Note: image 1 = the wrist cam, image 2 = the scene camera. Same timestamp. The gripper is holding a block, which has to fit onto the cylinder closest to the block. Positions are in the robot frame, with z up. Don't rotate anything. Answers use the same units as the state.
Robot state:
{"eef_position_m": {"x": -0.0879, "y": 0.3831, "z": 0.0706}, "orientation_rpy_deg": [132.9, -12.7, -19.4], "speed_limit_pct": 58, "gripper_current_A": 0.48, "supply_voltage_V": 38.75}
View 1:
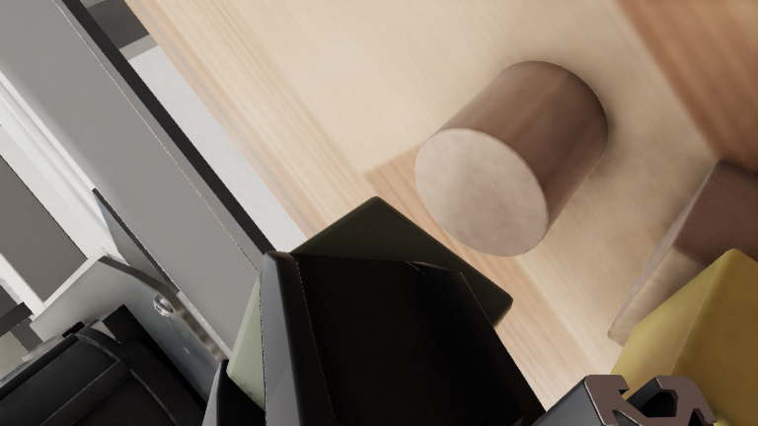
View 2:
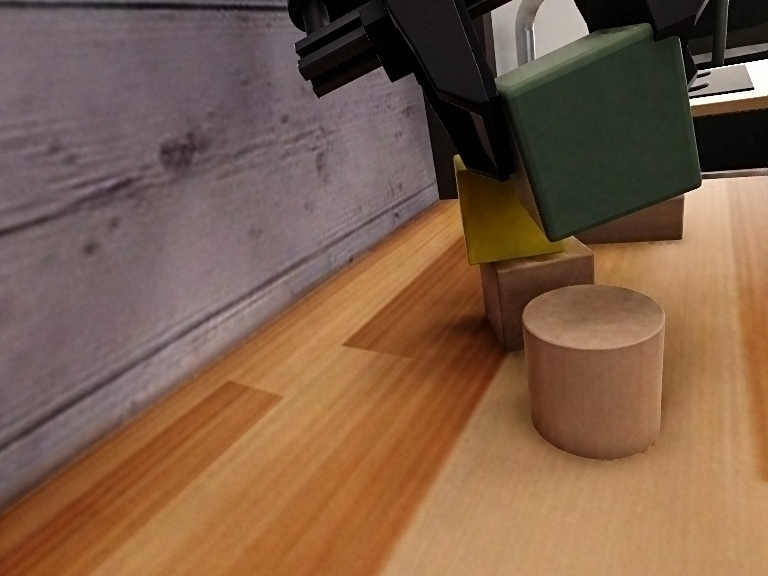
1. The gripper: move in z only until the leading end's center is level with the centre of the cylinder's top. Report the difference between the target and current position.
{"x": 0.0000, "y": 0.0000, "z": -0.0247}
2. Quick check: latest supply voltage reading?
38.75 V
